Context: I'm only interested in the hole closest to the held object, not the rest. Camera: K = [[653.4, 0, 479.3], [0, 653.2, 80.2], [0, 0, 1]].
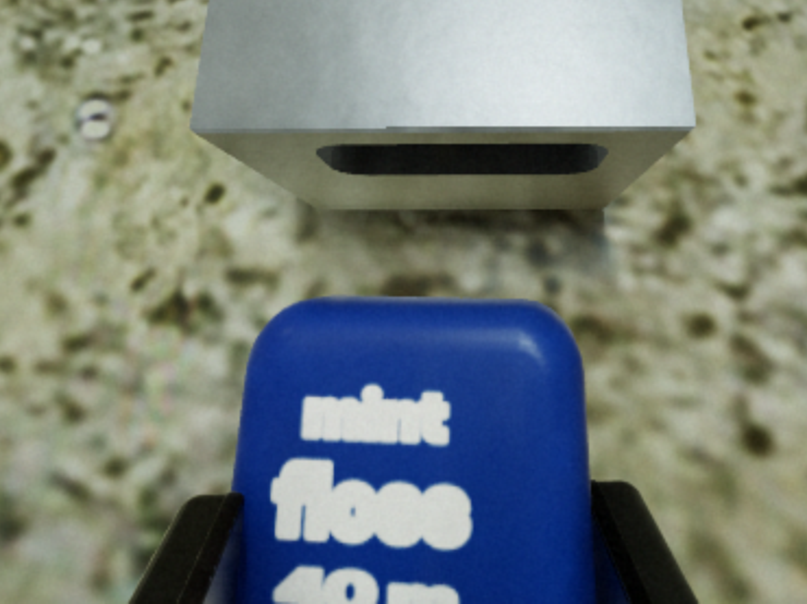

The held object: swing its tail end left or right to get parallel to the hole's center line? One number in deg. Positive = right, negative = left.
1
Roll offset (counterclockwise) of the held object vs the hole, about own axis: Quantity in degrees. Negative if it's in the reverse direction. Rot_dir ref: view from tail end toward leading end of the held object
5
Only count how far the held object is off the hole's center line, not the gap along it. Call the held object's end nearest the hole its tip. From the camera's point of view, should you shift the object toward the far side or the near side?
The far side
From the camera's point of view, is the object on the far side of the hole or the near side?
The near side
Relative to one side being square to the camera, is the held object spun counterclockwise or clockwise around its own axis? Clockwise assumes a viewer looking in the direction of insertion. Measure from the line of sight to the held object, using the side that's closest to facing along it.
counterclockwise
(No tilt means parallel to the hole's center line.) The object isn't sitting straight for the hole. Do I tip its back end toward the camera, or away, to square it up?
Toward
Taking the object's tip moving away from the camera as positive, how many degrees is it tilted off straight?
-4°
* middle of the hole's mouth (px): (463, 161)
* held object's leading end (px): (421, 298)
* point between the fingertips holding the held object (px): (415, 568)
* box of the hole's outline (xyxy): [316, 143, 608, 175]
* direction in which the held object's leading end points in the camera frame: [0.01, -0.97, 0.26]
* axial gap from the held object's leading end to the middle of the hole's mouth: 20.2 mm
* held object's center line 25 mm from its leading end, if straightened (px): (415, 555)
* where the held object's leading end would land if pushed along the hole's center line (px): (426, 129)
